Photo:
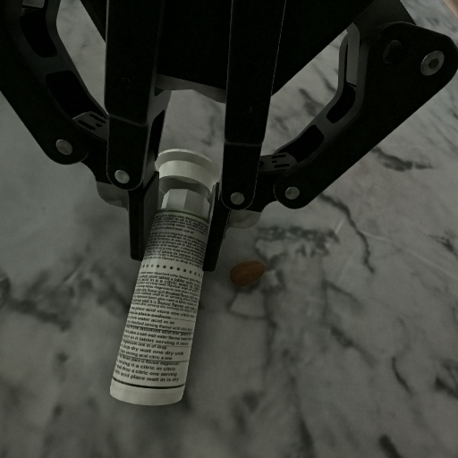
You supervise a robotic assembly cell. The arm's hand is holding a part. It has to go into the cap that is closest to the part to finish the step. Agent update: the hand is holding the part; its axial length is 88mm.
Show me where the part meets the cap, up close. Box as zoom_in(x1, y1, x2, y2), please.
zoom_in(60, 90, 310, 340)
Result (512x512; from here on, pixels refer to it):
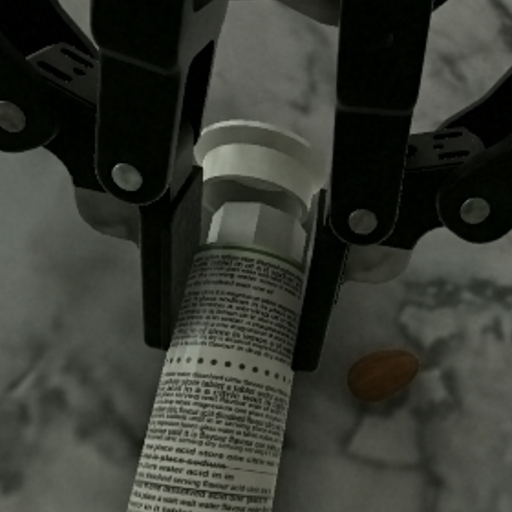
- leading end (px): (260, 224)
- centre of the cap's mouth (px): (253, 205)
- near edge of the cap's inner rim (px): (257, 181)
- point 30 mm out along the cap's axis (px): (230, 317)
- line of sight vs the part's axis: 64°
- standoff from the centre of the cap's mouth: 4.9 mm

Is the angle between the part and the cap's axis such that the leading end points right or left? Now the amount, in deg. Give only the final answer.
right, 1°

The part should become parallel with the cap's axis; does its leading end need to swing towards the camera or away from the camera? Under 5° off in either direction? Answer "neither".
neither
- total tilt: 1°
